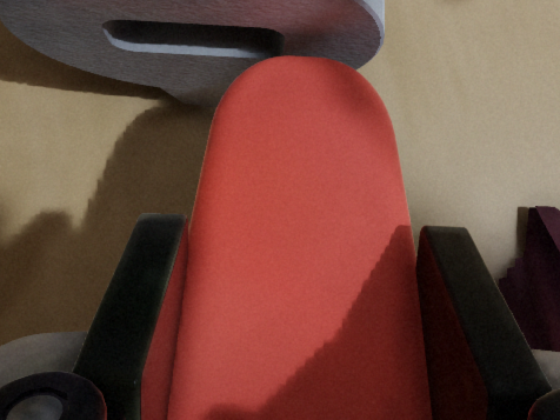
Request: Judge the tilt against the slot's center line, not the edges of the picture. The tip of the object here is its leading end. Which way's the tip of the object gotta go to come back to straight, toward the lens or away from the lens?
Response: Toward
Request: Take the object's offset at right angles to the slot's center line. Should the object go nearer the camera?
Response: No
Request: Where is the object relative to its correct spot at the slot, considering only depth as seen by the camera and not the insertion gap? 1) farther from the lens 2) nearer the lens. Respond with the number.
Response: 2
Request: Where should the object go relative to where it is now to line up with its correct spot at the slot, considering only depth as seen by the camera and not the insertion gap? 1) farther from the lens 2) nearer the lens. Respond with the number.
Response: 1
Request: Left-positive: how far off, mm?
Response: -23 mm
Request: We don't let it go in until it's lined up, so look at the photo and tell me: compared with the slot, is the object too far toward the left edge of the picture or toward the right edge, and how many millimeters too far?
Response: Toward the right edge, 23 mm
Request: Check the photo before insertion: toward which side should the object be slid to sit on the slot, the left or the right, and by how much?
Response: The left, 23 mm
